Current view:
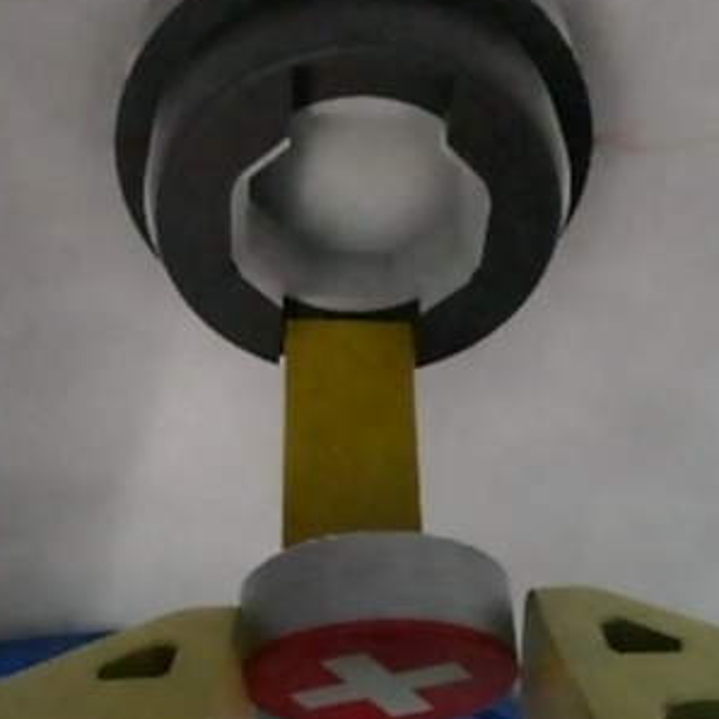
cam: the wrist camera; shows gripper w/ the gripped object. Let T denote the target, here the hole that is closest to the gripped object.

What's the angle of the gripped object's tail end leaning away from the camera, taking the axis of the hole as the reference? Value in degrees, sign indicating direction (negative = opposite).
13

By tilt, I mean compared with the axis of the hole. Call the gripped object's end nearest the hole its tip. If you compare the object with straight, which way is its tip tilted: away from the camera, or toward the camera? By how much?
Toward the camera, 13 degrees

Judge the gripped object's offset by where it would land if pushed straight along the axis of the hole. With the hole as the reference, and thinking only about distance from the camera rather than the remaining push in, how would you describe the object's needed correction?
Closer to the camera

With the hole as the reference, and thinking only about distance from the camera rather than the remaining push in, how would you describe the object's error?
Further from the camera than the target

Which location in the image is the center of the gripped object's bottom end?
x=374, y=590

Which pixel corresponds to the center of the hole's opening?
x=360, y=216

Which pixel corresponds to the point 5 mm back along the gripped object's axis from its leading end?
x=377, y=649

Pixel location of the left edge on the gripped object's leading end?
x=240, y=596

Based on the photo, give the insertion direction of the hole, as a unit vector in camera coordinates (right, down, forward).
[-0.04, -0.64, 0.76]

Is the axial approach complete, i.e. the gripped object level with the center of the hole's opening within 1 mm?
No

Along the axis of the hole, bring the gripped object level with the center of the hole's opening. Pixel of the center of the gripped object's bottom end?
x=356, y=291

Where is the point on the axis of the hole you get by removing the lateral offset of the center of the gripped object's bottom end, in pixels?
x=380, y=510

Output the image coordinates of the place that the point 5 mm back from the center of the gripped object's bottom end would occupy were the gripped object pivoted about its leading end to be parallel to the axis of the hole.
x=378, y=641
